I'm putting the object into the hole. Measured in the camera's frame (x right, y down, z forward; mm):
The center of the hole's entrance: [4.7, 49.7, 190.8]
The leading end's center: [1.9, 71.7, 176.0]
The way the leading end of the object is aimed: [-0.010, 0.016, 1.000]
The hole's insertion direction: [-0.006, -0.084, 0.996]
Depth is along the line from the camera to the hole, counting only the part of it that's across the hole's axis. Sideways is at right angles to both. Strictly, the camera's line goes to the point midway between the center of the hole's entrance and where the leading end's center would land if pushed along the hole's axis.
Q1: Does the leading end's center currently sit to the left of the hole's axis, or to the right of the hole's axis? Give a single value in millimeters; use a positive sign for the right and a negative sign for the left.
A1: -4.0
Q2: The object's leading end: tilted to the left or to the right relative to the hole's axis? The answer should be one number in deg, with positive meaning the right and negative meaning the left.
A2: -1
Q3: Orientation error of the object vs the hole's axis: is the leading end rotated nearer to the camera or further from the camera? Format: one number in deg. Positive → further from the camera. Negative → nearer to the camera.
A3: 6
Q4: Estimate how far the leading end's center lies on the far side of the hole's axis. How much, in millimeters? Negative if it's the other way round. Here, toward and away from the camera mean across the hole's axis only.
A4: 20.5
